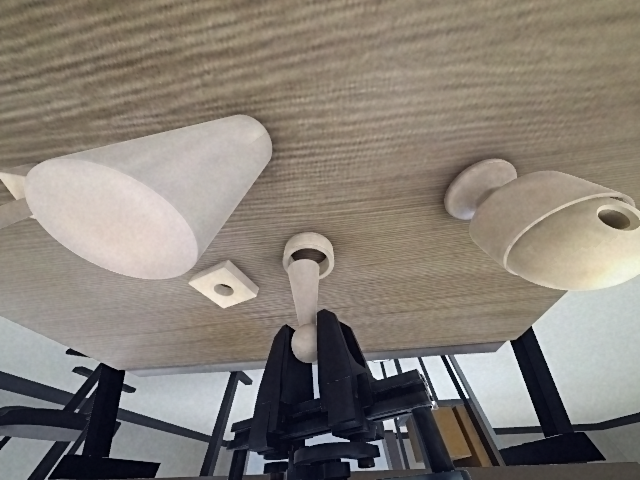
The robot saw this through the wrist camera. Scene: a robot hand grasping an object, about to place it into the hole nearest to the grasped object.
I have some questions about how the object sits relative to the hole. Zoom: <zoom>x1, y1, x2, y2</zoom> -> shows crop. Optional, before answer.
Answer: <zoom>230, 210, 400, 380</zoom>
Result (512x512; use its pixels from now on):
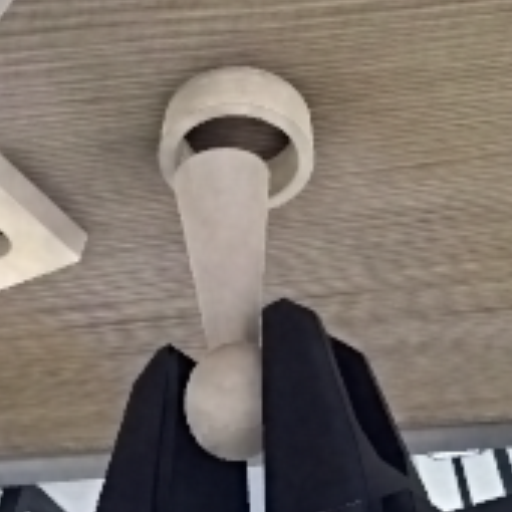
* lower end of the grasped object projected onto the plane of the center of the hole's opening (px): (222, 163)
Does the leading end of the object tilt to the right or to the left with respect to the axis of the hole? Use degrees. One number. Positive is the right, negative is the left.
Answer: -6
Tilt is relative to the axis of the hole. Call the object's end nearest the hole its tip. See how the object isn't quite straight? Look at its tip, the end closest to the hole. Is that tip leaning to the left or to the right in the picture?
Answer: Left
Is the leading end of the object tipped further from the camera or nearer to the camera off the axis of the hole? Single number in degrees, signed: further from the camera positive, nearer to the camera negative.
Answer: -6
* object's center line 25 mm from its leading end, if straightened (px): (215, 261)
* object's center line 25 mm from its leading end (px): (228, 267)
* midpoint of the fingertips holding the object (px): (248, 348)
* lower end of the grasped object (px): (221, 177)
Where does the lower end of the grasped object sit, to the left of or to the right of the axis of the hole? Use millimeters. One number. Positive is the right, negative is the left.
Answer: -4
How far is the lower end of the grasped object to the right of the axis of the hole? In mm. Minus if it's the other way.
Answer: -4
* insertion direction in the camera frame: [-0.02, -0.61, 0.79]
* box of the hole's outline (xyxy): [173, 116, 297, 205]
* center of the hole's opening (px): (236, 163)
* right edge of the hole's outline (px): (298, 166)
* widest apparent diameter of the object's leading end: 95 px
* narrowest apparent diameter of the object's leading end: 58 px
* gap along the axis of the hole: 5 mm
